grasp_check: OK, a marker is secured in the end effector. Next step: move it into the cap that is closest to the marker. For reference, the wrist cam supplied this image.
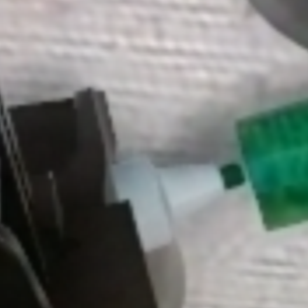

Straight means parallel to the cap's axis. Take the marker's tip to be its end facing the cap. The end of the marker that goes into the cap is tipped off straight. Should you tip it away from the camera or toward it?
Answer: toward

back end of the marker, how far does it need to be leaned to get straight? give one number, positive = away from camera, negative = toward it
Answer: +11°

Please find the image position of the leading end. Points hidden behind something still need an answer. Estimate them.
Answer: (242, 172)

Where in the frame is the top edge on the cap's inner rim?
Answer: (235, 130)

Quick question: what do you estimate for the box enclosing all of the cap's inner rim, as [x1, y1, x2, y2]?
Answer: [235, 130, 262, 221]

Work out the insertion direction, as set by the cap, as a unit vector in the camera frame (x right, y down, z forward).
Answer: [0.95, -0.29, -0.09]

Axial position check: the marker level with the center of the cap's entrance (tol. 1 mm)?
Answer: yes

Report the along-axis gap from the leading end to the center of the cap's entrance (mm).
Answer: 0.9

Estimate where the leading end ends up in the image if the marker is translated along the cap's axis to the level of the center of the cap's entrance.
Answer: (247, 171)
